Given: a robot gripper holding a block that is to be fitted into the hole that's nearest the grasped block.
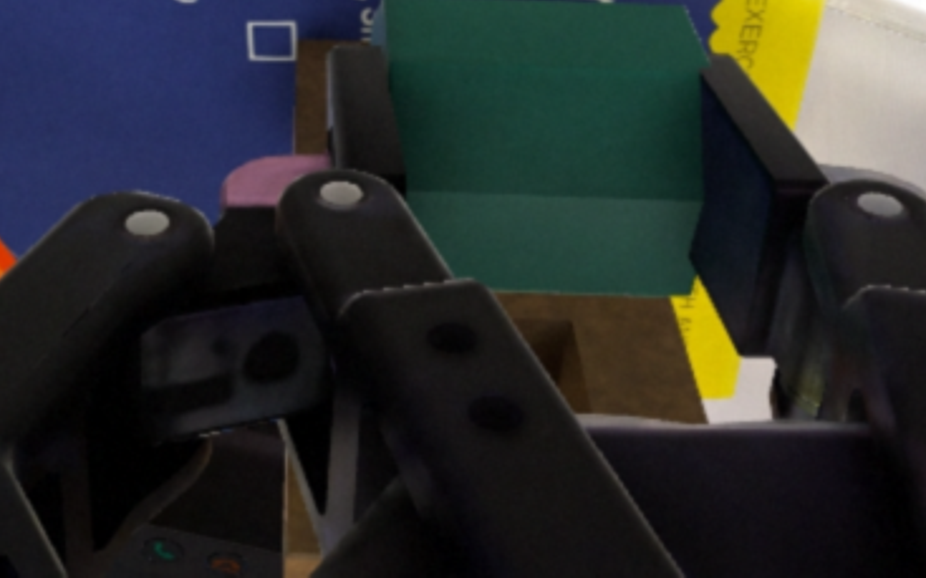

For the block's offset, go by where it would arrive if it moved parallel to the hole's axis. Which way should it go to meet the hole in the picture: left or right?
Left
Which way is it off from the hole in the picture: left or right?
Right
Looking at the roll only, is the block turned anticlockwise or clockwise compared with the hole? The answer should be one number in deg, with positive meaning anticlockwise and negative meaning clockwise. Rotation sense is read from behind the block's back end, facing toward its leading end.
1
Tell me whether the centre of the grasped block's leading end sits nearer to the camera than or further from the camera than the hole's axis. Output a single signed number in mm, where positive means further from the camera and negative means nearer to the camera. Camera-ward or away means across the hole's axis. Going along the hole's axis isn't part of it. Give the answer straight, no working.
-9
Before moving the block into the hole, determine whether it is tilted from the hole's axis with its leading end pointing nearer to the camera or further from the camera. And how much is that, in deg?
1° nearer
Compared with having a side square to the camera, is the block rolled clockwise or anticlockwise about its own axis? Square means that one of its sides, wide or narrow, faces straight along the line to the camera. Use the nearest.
Anticlockwise
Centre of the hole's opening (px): (465, 403)
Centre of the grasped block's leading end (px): (503, 253)
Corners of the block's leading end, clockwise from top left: (361, 205), (629, 215), (657, 305), (366, 294)
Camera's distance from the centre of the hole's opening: 23.0 cm
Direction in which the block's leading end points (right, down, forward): [-0.04, 0.82, 0.57]
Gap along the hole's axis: 44 mm
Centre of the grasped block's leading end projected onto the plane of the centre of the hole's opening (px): (470, 450)
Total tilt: 1°
